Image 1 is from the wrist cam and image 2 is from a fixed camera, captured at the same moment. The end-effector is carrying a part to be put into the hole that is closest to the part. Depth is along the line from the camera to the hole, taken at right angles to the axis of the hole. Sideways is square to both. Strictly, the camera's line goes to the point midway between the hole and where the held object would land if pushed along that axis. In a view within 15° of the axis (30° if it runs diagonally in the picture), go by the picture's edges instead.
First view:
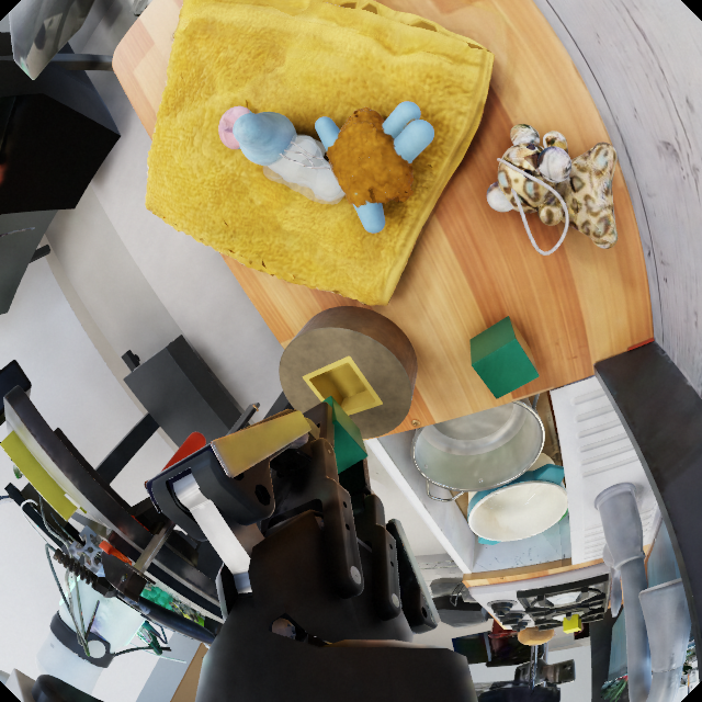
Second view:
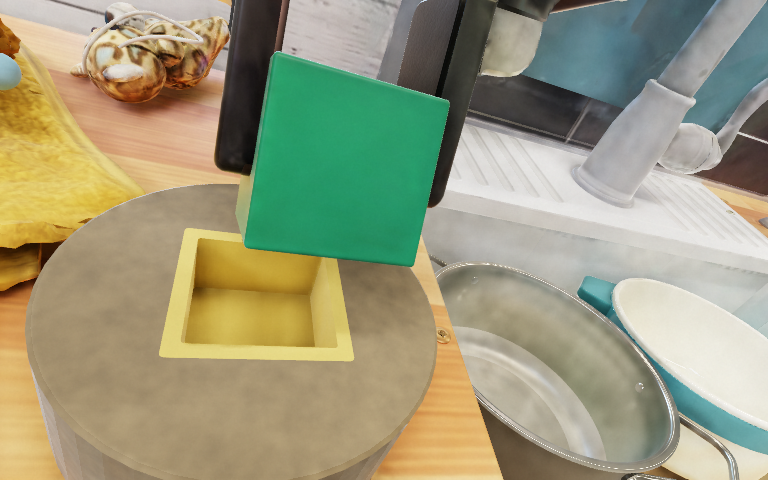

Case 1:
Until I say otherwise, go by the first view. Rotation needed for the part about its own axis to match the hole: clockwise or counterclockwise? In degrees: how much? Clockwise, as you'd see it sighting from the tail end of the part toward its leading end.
Clockwise, 2 degrees
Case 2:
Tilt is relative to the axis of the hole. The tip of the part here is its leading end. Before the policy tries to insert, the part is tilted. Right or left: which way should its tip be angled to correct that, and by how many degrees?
Right, 16 degrees
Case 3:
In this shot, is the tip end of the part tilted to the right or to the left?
It's tilted to the left.
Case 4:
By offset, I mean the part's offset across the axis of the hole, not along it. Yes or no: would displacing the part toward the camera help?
Yes
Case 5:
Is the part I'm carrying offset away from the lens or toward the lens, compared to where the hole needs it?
It's offset away from the lens.
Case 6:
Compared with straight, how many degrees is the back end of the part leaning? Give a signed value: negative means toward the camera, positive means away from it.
-23°
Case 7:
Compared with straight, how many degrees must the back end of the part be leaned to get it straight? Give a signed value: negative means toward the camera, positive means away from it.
+23°
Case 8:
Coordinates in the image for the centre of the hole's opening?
[341, 390]
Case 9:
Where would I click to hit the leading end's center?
[325, 426]
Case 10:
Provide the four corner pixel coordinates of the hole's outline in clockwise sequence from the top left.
[308, 379], [348, 362], [376, 401], [336, 414]
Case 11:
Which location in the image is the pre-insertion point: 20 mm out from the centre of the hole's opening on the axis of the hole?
[331, 411]
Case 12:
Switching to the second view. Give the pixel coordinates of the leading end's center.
[316, 239]
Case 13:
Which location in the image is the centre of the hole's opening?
[264, 289]
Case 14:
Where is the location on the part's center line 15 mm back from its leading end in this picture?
[330, 162]
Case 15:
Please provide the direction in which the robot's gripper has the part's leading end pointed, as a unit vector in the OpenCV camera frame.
[-0.20, 0.97, 0.16]
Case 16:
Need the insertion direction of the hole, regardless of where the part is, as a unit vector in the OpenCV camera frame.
[-0.31, 0.75, 0.58]
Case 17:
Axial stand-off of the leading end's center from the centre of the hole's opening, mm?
23.3 mm
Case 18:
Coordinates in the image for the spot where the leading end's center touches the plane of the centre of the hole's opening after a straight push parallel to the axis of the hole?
[293, 318]
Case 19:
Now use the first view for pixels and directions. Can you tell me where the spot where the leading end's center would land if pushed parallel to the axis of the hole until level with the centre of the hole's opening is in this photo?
[337, 401]
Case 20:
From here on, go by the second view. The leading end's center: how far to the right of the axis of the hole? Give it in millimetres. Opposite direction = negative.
7.9
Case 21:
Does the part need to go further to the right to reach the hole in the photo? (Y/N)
N
